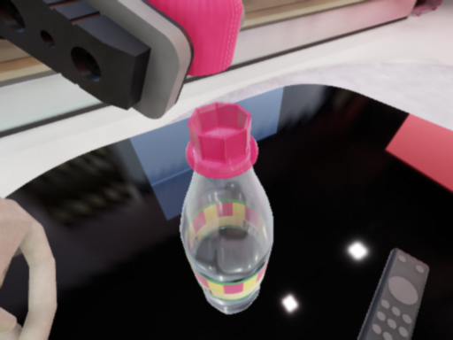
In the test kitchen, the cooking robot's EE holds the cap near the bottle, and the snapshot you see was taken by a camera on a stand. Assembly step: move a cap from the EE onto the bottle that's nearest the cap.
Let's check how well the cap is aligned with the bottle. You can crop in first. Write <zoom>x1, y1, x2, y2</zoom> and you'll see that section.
<zoom>30, 0, 310, 280</zoom>
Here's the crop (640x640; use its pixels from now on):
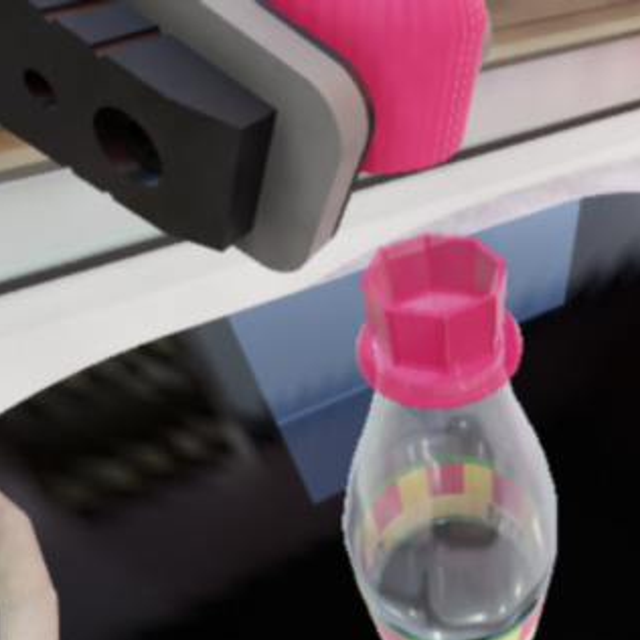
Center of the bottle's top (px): x=434, y=271
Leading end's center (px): x=346, y=113
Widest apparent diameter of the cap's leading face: 251 px
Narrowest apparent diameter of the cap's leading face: 101 px
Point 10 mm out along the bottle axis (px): x=430, y=216
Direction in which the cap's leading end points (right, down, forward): [-0.17, 0.65, 0.74]
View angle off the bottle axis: 55°

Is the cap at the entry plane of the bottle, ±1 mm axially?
No
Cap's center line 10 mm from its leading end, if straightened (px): x=329, y=16
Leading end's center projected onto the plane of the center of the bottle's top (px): x=376, y=286

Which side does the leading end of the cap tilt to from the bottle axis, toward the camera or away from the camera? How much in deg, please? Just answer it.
Away, 2°

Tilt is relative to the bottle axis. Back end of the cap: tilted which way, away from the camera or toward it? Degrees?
Toward the camera, 2°

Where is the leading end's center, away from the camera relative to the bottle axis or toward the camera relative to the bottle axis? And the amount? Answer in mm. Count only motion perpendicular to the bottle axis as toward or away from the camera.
Toward, 3 mm

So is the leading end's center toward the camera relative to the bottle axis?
Yes

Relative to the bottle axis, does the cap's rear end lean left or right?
Right
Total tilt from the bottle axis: 12°
